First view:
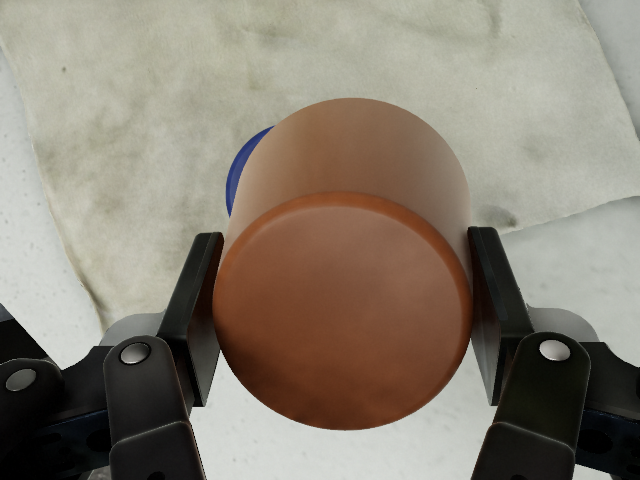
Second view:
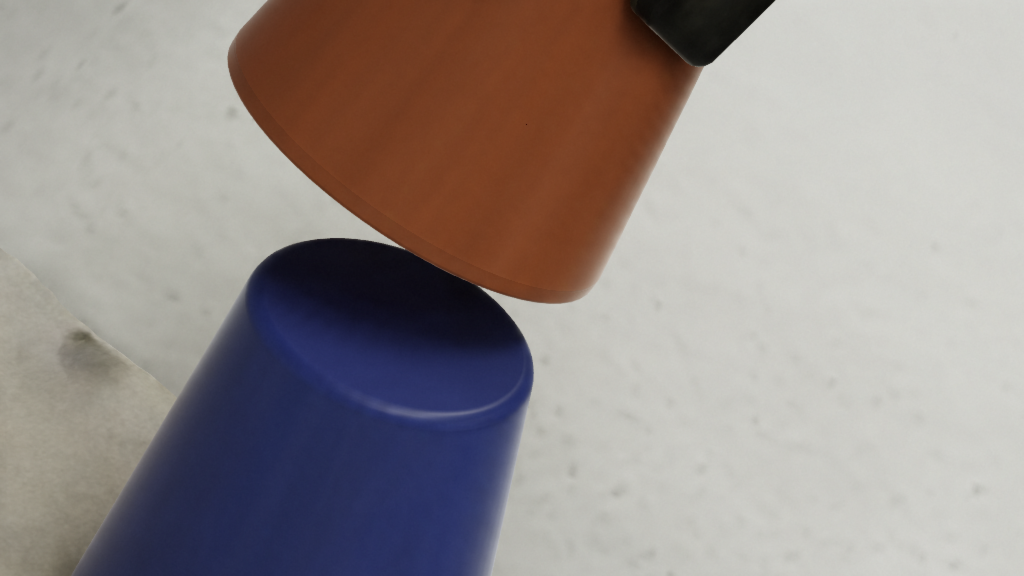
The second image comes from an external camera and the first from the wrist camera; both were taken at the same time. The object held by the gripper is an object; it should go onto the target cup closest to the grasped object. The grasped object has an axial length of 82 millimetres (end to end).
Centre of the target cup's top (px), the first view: [295, 192]
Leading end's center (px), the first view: [351, 216]
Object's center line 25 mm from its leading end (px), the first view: [349, 238]
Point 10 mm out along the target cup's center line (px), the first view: [291, 190]
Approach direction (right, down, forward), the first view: [0.08, -0.01, 1.00]
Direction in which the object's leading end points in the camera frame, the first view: [0.08, -0.30, 0.95]
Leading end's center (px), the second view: [411, 166]
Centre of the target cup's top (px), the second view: [394, 323]
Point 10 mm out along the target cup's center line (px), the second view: [411, 278]
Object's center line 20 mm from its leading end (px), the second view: [472, 78]
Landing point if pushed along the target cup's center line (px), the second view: [380, 247]
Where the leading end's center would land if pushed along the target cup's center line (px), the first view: [352, 217]
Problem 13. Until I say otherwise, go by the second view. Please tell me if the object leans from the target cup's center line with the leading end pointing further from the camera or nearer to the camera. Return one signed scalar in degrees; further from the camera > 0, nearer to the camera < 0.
-11
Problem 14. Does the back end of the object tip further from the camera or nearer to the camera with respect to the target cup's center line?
Further
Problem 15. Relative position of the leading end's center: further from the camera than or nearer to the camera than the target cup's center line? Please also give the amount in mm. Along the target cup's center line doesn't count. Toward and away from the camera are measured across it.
21.9 mm further
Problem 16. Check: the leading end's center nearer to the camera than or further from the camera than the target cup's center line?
Further
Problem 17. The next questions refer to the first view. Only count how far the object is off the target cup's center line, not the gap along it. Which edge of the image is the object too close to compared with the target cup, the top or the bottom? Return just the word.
bottom
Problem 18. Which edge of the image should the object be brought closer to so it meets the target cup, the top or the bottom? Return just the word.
top
